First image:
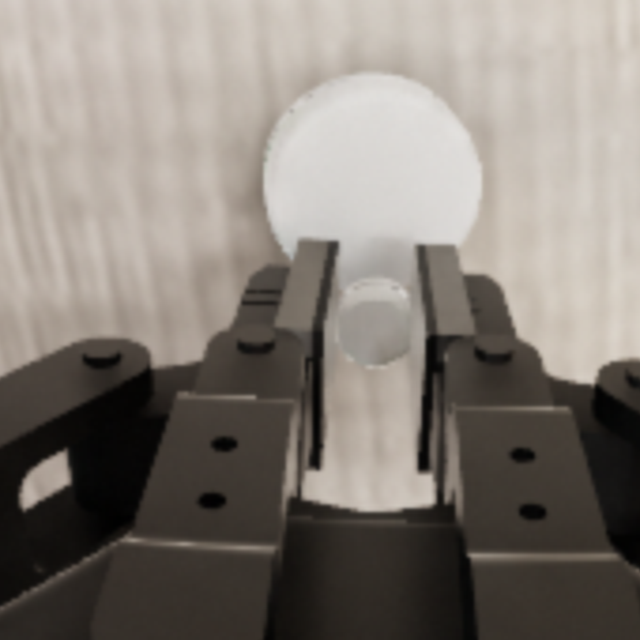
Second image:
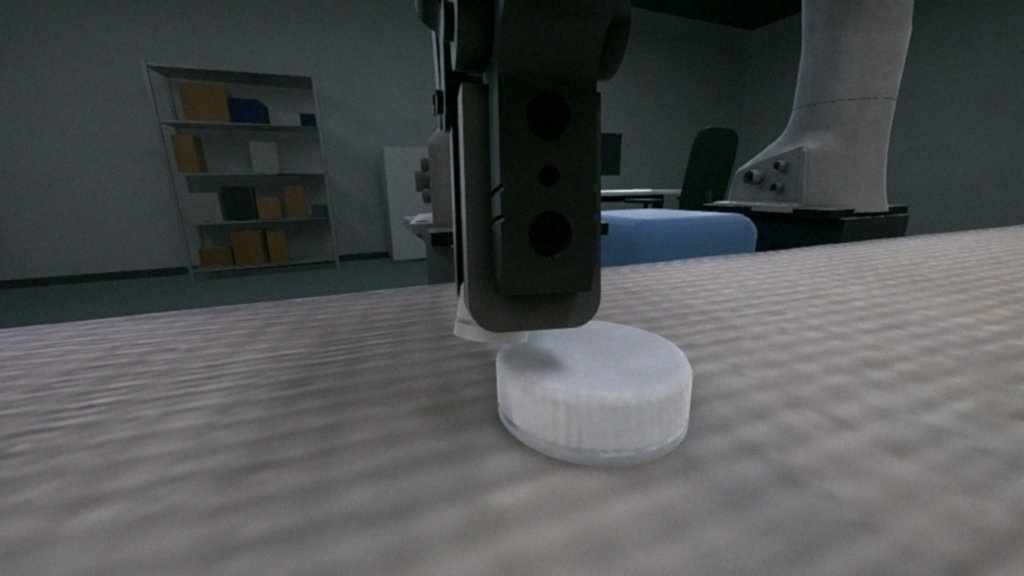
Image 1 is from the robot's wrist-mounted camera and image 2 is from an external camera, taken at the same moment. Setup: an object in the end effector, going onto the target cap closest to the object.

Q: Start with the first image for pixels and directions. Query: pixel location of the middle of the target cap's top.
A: (377,197)
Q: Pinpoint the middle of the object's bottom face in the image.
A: (375,315)
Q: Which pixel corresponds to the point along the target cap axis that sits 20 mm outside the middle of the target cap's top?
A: (398,242)
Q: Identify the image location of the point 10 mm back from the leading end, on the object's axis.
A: (374,333)
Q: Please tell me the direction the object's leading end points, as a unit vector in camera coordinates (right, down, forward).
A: [-0.02, -0.17, 0.99]
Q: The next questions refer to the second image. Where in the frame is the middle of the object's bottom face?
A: (490,336)
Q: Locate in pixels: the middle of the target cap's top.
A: (590,348)
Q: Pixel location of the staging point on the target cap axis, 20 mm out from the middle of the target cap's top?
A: (594,250)
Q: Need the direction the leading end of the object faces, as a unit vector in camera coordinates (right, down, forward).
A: [-0.11, 0.99, 0.04]
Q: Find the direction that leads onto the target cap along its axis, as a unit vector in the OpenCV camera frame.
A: [0.02, 0.97, 0.25]
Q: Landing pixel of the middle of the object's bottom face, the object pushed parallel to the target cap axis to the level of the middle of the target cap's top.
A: (491,359)
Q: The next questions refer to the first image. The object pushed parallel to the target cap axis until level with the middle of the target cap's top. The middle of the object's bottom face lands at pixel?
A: (371,303)
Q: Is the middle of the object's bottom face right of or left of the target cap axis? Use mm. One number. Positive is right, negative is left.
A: -7.9
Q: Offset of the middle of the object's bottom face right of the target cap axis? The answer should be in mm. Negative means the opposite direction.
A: -7.9
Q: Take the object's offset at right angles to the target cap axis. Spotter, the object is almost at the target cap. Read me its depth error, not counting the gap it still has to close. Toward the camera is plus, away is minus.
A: -18.8 mm
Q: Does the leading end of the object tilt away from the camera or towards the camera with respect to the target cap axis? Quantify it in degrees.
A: 12.9° away
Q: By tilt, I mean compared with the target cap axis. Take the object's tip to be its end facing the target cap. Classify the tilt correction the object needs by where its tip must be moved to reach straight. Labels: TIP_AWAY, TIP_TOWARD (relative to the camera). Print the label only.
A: TIP_TOWARD
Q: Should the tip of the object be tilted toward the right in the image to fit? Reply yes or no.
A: no
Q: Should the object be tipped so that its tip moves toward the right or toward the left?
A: Its tip should move toward the left.
